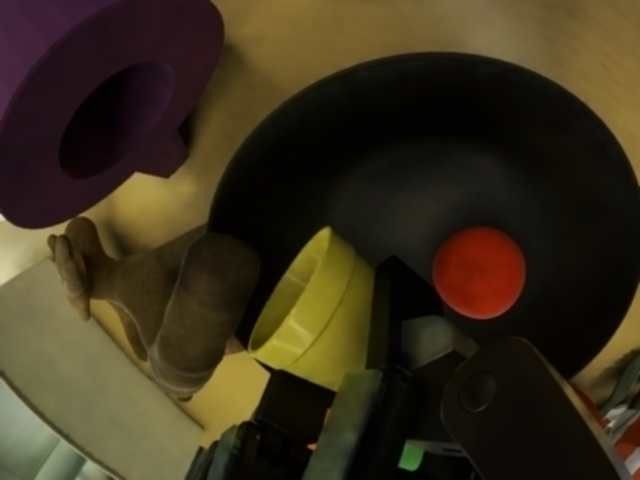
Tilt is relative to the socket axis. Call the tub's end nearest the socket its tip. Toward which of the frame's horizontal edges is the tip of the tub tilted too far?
Toward the bottom edge

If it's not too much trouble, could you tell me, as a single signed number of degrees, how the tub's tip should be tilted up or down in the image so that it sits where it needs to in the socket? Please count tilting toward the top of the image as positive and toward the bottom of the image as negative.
+10°

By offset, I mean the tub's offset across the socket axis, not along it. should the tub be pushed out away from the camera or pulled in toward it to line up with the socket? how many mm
pushed out away from the camera, 2 mm

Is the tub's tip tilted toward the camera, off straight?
No.

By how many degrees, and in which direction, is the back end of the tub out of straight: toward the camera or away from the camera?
5°, toward the camera

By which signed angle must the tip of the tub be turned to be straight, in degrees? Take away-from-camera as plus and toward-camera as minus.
-5°
